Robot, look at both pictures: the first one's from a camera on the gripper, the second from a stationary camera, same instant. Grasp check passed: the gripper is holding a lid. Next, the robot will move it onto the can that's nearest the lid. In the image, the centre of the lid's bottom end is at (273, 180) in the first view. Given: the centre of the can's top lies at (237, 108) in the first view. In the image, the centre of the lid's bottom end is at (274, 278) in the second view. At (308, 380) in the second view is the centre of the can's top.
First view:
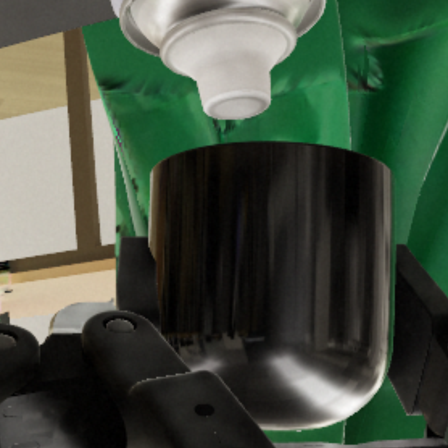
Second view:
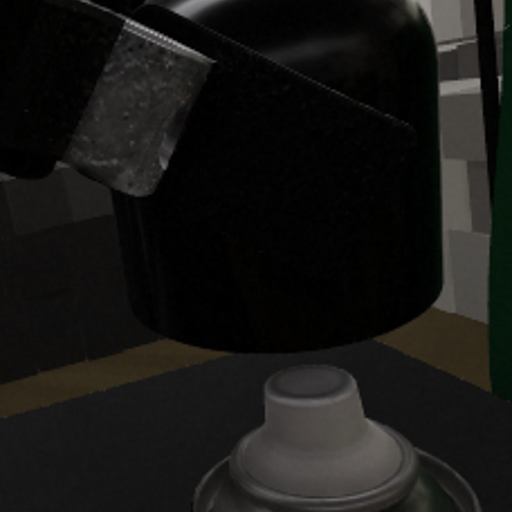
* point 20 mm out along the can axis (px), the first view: (249, 193)
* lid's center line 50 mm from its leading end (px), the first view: (265, 414)
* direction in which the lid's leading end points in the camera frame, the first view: [0.07, -0.98, 0.20]
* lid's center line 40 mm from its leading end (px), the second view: (253, 53)
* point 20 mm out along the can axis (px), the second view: (292, 274)
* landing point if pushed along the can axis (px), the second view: (288, 371)
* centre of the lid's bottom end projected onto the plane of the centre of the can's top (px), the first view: (261, 102)
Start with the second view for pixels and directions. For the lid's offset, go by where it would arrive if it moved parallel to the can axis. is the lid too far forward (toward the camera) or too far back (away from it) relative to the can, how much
too far back, 4.8 mm
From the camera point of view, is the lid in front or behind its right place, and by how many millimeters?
Behind, 4.8 mm
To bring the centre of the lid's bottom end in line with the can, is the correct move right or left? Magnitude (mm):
right, 3.1 mm
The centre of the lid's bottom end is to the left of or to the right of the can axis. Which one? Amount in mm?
left, 3.1 mm
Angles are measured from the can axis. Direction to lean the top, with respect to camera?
Away from the camera.
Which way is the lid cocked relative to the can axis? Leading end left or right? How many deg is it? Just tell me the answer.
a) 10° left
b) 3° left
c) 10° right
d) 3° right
b
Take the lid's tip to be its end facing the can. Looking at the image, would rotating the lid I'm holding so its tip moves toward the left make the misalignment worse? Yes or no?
Yes
